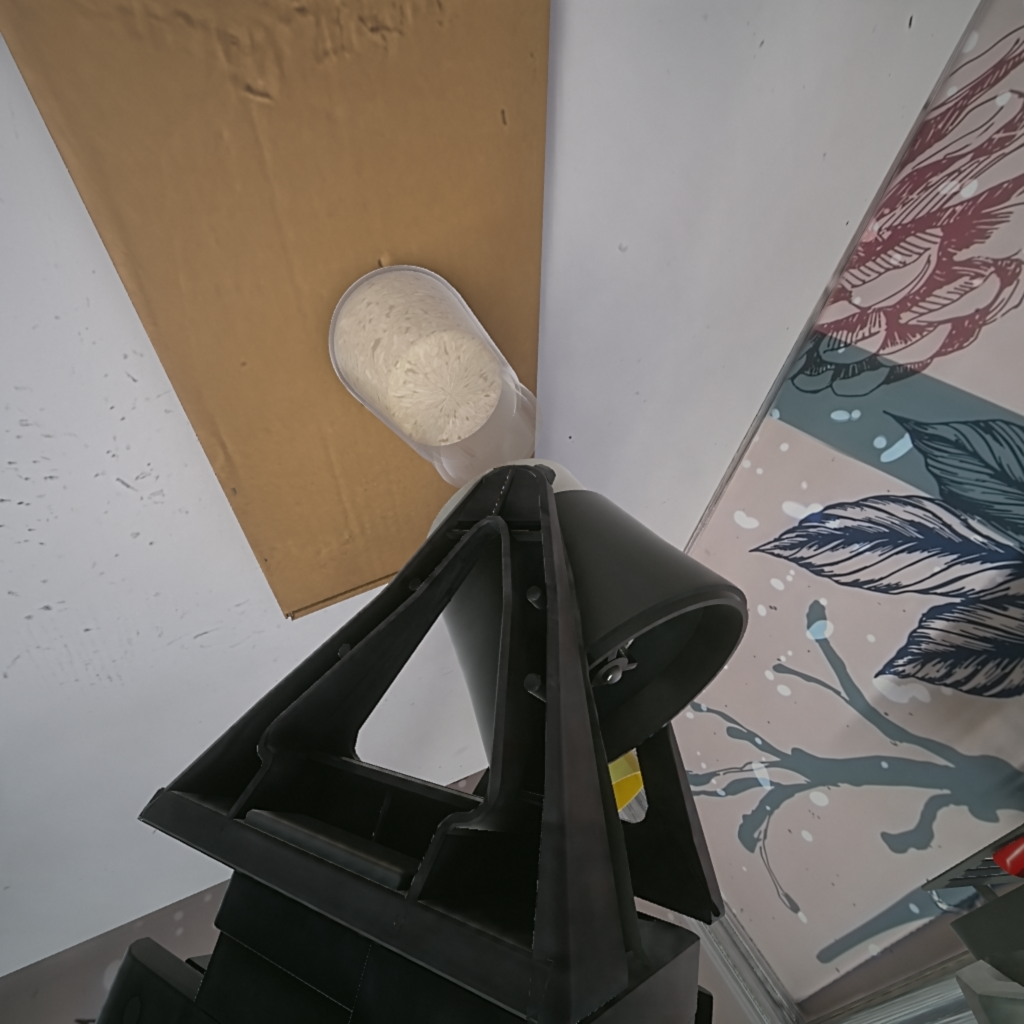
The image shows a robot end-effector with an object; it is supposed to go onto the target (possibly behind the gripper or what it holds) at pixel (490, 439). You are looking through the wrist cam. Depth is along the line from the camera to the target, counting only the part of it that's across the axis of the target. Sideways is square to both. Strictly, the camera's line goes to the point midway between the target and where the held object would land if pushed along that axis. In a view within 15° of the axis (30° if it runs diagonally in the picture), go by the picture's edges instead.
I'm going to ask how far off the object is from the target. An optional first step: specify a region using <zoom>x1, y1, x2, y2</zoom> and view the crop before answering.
<zoom>290, 240, 750, 700</zoom>
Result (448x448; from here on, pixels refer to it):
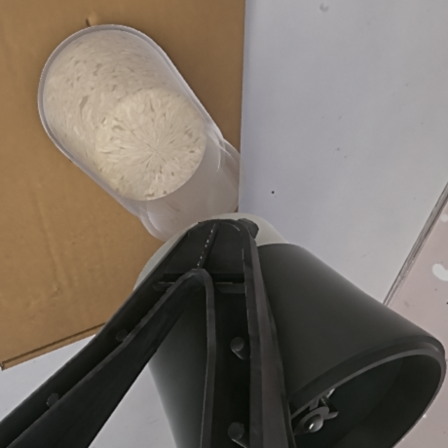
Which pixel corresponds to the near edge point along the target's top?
[165, 155]
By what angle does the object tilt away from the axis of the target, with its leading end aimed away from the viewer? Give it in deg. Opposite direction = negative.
-1
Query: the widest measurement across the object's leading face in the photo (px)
169 px
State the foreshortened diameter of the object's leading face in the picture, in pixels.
106 px
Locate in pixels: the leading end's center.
[209, 283]
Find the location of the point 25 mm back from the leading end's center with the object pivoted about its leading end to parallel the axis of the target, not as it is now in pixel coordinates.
[257, 345]
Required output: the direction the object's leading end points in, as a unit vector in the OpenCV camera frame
[-0.48, -0.61, 0.64]
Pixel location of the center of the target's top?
[195, 194]
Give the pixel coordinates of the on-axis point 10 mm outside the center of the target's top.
[209, 210]
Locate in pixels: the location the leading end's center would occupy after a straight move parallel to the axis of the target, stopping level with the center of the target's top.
[153, 209]
